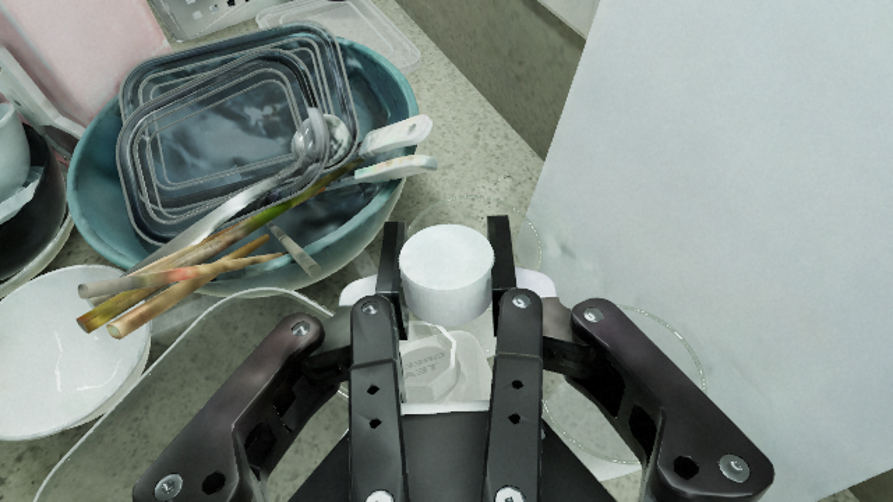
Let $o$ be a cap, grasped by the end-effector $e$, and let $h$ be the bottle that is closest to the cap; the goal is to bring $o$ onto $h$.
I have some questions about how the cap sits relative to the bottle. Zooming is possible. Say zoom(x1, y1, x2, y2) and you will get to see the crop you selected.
zoom(350, 160, 590, 400)
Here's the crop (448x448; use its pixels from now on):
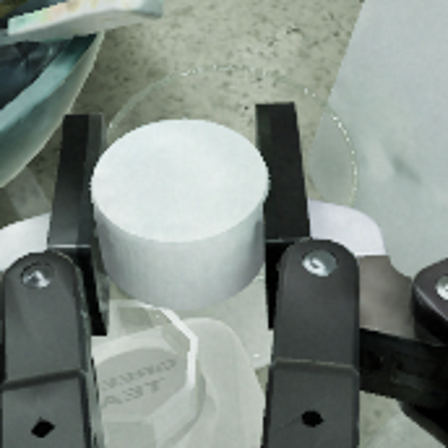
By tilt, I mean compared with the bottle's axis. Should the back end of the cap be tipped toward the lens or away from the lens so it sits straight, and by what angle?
Toward the lens, 12°
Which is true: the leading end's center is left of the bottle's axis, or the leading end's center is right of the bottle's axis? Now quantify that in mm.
12.5 mm right
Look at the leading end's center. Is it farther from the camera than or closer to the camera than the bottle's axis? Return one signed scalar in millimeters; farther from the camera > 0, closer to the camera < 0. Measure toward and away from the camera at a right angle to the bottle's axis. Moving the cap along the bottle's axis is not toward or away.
15.5
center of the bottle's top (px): [131, 359]
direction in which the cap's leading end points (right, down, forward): [0.05, 0.72, 0.69]
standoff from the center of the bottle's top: 11.2 mm
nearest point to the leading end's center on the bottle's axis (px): [125, 332]
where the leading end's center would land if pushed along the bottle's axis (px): [186, 273]
